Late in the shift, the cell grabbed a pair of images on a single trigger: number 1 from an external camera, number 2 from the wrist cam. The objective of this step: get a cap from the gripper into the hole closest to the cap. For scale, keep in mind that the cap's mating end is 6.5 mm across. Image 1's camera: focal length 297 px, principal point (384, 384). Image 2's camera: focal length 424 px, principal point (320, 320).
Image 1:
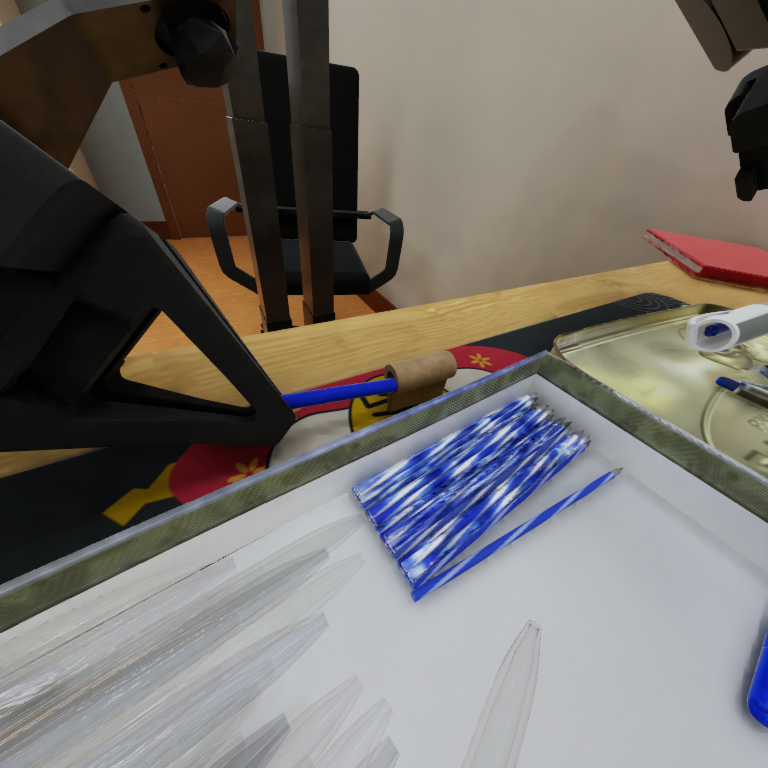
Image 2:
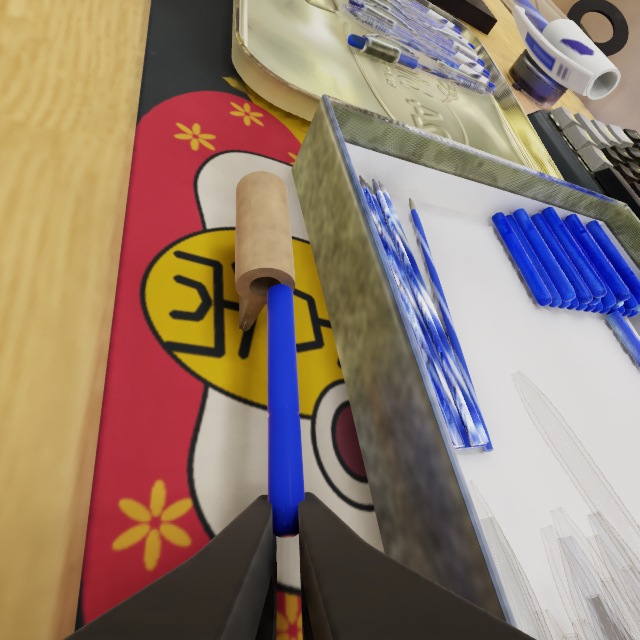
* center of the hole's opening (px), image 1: (391, 379)
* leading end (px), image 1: (394, 384)
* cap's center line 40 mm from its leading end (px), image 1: (311, 398)
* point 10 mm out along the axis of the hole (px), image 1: (372, 383)
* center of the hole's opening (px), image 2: (265, 286)
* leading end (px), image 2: (280, 292)
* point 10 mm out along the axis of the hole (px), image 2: (266, 320)
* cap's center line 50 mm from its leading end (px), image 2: (286, 498)
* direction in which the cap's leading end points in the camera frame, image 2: [-0.08, -0.78, 0.62]
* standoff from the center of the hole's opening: 0.5 mm
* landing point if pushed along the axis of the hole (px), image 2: (279, 290)
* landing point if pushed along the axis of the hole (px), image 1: (394, 384)
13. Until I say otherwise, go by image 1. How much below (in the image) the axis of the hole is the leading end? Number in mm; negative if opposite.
3.0
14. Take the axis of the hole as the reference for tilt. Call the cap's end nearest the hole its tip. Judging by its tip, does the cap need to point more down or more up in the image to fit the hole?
up
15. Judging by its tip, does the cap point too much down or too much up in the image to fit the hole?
down
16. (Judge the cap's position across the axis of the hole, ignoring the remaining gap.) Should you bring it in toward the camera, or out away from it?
Out away from it
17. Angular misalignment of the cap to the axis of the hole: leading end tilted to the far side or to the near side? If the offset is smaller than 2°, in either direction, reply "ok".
ok
